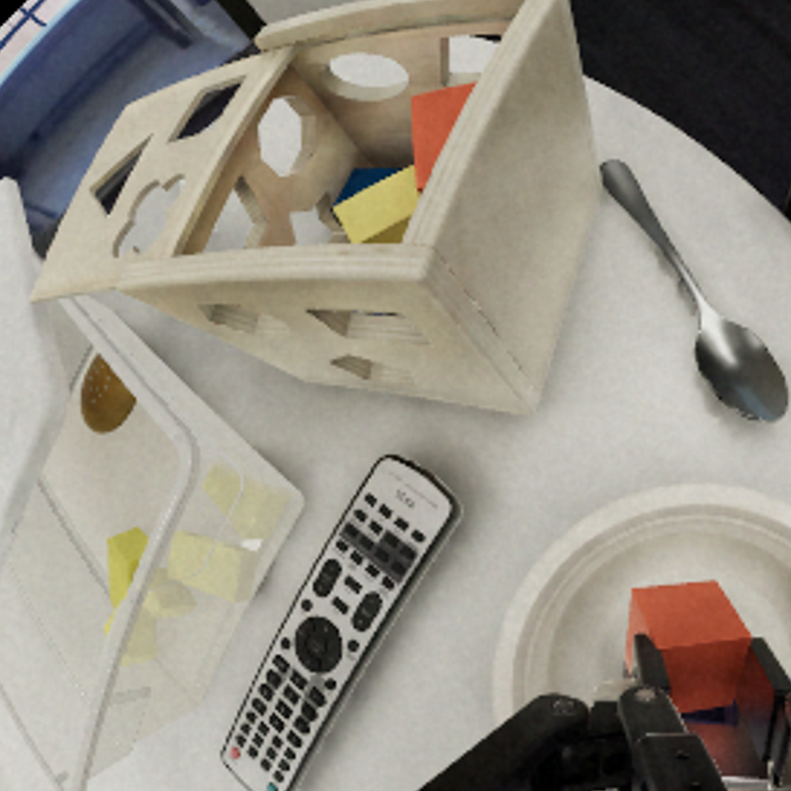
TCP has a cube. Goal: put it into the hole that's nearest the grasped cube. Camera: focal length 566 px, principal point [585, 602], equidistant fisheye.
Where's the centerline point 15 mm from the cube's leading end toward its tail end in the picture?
[683, 646]
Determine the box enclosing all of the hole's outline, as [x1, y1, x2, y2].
[641, 655, 734, 723]
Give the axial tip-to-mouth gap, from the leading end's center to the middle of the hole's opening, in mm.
4.6 mm
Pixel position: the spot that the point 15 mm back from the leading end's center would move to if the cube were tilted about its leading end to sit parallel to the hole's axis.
[682, 645]
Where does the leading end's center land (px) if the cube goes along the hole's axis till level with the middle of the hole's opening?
[675, 690]
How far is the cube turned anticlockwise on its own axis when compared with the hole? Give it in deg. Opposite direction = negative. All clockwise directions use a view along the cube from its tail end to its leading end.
+20
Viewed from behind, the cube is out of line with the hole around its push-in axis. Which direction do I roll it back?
Clockwise
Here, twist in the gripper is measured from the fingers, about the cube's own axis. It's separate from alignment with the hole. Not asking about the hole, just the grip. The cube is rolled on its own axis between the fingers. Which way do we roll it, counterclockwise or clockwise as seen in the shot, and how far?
Clockwise, 13°
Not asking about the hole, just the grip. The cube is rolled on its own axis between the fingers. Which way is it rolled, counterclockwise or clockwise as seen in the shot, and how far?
Counterclockwise, 13°
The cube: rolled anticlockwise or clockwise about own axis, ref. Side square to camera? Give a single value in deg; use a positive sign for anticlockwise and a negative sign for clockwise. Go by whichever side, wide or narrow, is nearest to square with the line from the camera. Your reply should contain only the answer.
+26
